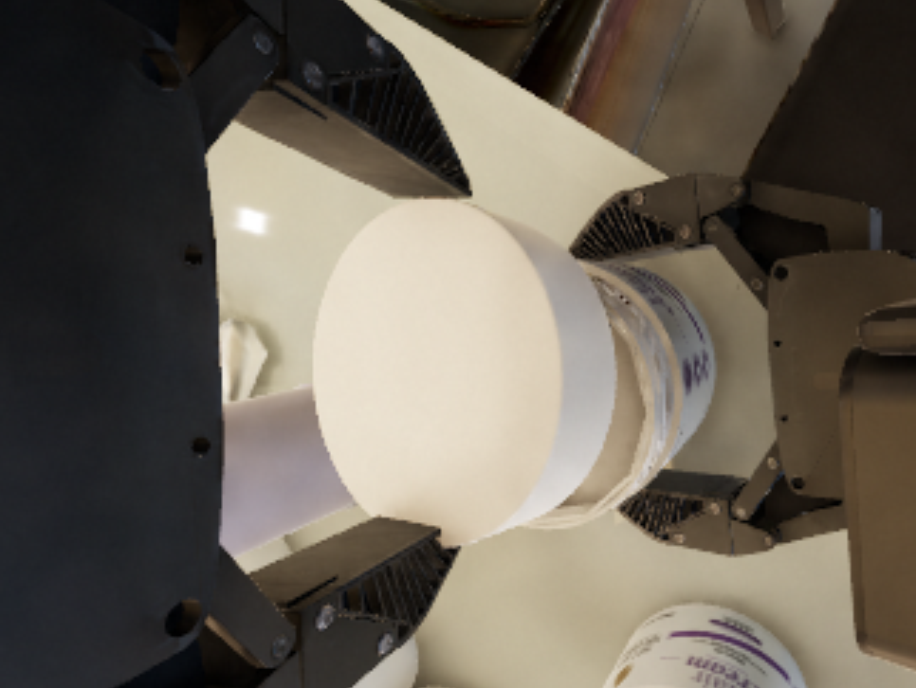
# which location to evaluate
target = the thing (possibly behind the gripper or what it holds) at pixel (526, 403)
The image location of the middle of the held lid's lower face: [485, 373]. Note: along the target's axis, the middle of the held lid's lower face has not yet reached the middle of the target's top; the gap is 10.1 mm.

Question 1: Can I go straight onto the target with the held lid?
No. Swing the held lid's back end 10° down in the image and 6° toward the camera, pivoting on its leading end. Shift the held lid 14 mm down in the image and 5 mm toward the camera. Then slide it straight on.
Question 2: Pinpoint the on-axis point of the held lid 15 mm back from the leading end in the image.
[449, 374]
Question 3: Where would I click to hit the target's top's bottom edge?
[570, 528]
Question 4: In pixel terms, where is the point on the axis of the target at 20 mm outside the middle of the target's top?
[492, 416]
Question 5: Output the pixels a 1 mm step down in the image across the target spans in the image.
2.9
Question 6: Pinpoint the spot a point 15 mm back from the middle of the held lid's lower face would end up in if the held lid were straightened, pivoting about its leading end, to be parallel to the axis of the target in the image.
[455, 381]
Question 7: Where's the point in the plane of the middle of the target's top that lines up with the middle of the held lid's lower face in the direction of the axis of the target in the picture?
[502, 368]
